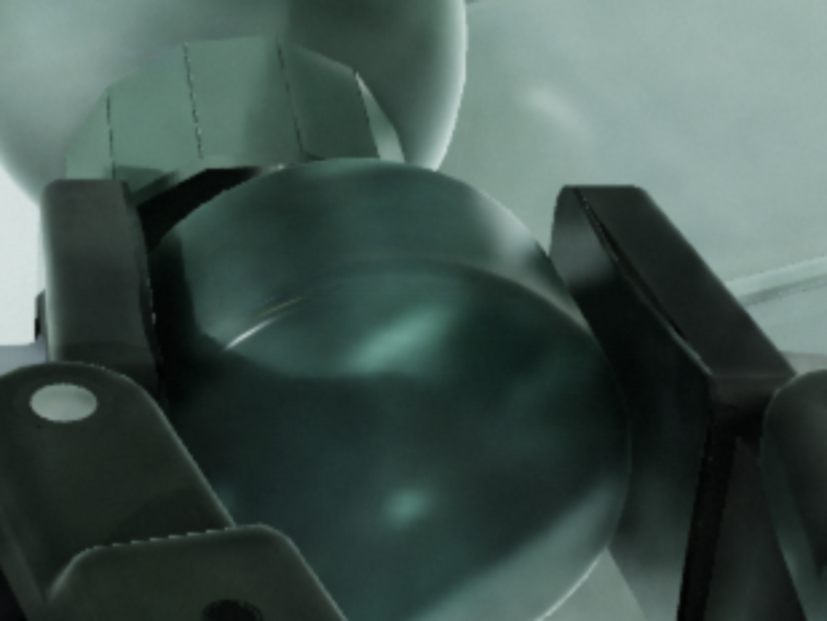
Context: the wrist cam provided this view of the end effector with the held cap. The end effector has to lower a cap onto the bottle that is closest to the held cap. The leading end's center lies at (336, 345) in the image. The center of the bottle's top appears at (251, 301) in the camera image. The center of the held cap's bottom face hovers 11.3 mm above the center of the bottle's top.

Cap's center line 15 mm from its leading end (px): (370, 435)
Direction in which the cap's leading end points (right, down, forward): [-0.02, -0.38, 0.92]
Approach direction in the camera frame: [-0.01, -0.55, 0.83]
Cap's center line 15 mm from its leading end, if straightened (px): (365, 466)
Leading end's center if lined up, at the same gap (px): (265, 381)
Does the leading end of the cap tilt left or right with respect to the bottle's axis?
Left
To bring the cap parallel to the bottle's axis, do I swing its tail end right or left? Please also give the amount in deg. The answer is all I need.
Left, 3.3 deg
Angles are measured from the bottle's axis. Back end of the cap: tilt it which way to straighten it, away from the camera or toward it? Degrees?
Away from the camera, 10.7°
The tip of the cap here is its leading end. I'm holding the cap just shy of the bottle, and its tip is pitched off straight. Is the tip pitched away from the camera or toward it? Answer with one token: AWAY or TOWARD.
AWAY
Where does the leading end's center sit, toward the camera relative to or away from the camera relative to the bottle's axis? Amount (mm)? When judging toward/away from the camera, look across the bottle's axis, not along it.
Toward, 2.5 mm
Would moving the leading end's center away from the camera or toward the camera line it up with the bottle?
Away
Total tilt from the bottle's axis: 11.2 deg
